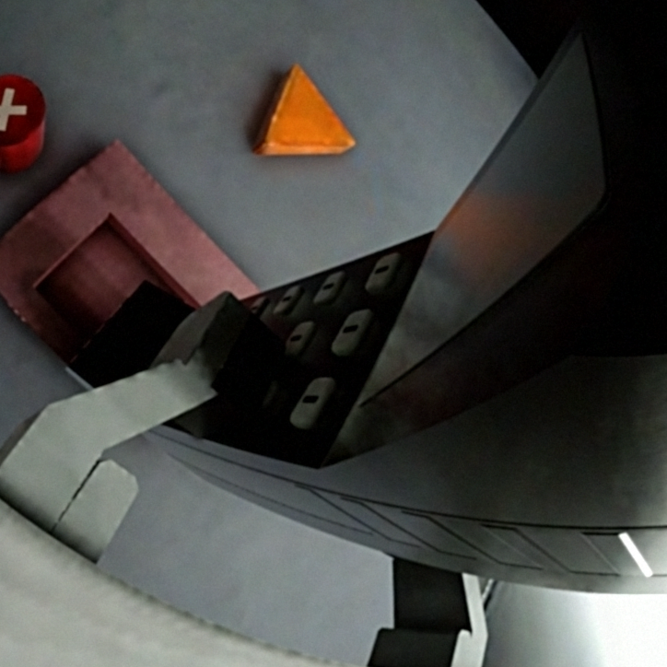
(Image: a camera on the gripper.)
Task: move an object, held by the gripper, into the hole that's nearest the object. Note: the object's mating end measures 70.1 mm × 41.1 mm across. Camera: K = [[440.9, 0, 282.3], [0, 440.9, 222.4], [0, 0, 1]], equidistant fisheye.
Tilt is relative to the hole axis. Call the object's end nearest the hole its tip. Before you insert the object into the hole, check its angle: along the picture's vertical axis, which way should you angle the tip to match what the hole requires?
Up

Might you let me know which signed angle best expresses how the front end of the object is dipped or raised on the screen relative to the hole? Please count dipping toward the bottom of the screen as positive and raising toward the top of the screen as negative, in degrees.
+5°

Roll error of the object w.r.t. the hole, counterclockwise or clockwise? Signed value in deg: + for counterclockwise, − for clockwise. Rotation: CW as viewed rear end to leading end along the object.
+1

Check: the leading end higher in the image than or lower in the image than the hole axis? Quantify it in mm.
28 mm lower

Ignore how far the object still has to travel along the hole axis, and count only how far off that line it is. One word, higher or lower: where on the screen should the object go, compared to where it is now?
higher
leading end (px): (168, 389)
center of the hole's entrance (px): (136, 314)
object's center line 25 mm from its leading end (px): (191, 391)
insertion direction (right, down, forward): [-0.50, 0.24, 0.83]
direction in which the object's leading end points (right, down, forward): [-0.54, 0.31, 0.78]

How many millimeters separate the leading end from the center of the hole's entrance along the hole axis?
Hard to tell when looking along the axis: probably 0 to 14 mm. A side view would settle it.
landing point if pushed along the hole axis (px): (166, 388)
